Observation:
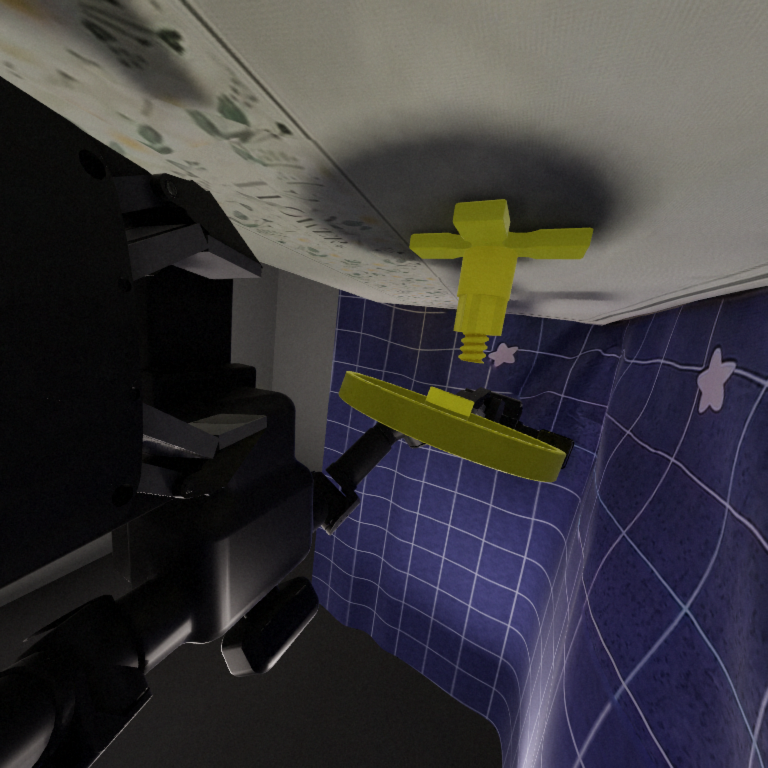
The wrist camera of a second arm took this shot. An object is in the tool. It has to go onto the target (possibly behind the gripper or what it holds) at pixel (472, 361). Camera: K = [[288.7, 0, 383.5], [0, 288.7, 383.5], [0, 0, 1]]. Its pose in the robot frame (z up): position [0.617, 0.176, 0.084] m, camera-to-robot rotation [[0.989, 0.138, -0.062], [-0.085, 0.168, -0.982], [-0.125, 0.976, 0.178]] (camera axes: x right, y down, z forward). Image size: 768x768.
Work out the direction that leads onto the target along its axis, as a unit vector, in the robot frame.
[0.00, 0.00, -1.00]
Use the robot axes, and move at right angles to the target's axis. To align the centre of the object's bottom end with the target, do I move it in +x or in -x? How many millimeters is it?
10.1 mm +x
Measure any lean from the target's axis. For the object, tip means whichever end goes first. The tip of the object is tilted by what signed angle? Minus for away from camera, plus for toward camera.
-11°
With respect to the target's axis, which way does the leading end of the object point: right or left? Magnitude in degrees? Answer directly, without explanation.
10° right
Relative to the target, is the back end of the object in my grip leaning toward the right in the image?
No
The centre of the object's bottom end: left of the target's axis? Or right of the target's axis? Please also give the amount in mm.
11.8 mm left
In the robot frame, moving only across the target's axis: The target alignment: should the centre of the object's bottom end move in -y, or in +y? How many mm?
Can't tell exactly from this view: somewhere between 0.0 mm and 16.0 mm +y. I'd look again from closer, or from another side.
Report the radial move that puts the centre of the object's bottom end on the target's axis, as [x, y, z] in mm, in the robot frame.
[10.1, 9.6, 0.0]
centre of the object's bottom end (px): (452, 393)
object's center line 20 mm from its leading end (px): (444, 414)
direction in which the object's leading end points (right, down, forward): [0.34, -0.94, -0.04]
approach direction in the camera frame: [0.12, -0.98, -0.18]
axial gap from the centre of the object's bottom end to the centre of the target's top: 32.2 mm
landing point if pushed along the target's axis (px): (458, 358)
